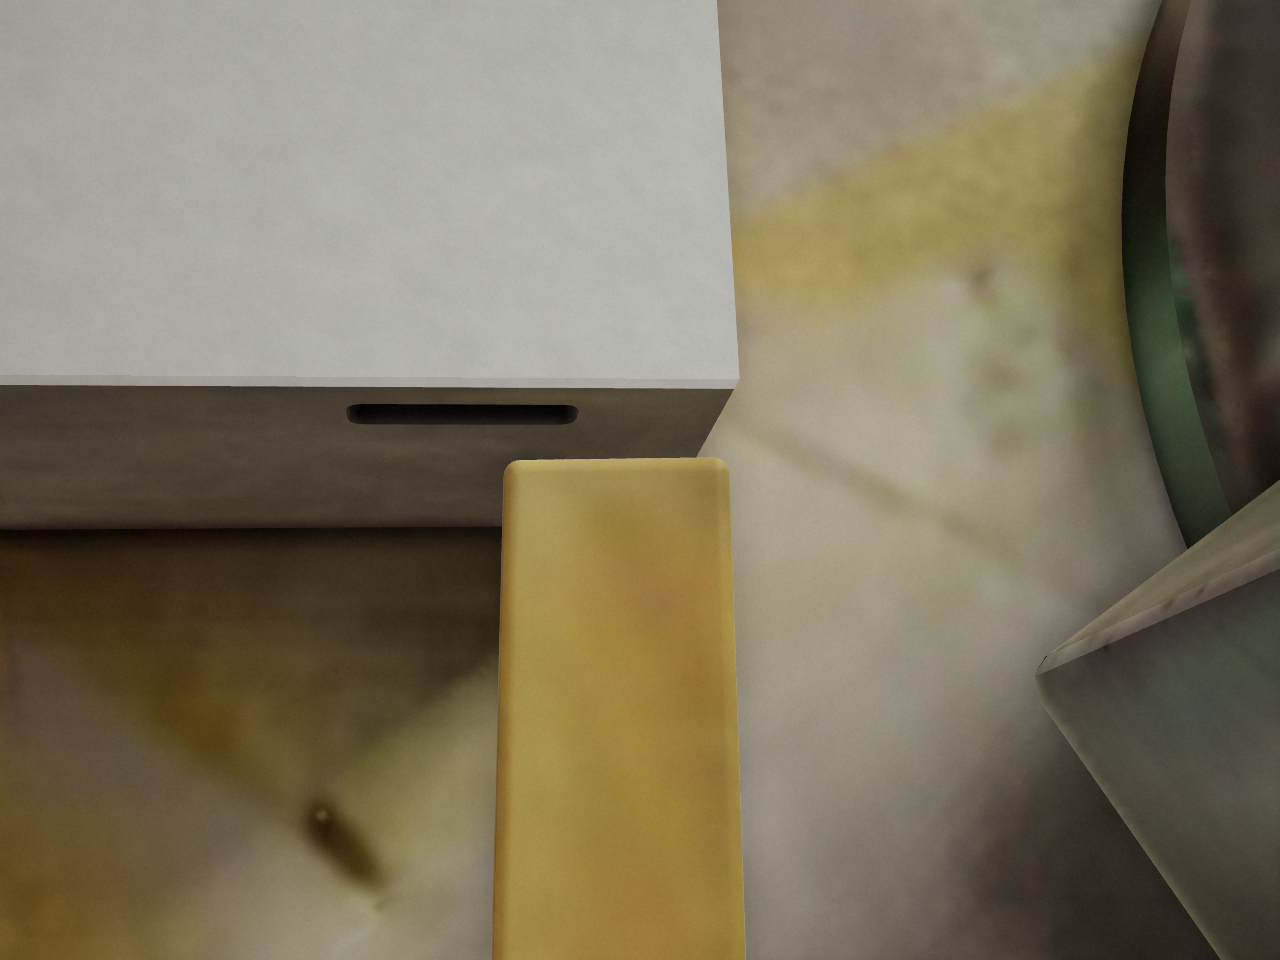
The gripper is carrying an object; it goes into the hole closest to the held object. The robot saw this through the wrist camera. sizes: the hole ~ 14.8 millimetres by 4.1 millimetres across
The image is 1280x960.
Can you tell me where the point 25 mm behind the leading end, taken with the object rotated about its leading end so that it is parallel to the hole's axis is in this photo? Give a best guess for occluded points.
(632, 891)
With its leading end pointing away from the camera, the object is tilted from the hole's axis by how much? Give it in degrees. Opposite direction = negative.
-3
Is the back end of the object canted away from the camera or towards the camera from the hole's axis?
Away
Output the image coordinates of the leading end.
(616, 459)
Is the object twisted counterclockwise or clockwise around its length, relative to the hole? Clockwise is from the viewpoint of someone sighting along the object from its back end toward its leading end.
Counterclockwise
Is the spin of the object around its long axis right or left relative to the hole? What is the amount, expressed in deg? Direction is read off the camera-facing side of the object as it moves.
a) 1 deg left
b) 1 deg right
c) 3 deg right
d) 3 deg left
d
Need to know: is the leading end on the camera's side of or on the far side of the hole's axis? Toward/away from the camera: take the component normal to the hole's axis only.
Camera's side
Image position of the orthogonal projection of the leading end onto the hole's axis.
(463, 493)
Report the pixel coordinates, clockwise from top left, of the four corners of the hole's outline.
(344, 403), (580, 404), (574, 424), (348, 424)
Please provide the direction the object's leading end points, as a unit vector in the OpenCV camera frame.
[-0.01, -0.98, 0.22]
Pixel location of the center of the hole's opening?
(463, 414)
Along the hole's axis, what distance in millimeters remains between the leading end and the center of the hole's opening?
5.3 mm
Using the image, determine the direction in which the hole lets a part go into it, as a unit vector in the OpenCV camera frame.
[-0.04, -0.96, 0.27]
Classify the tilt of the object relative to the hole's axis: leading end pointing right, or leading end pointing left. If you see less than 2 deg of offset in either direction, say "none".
none
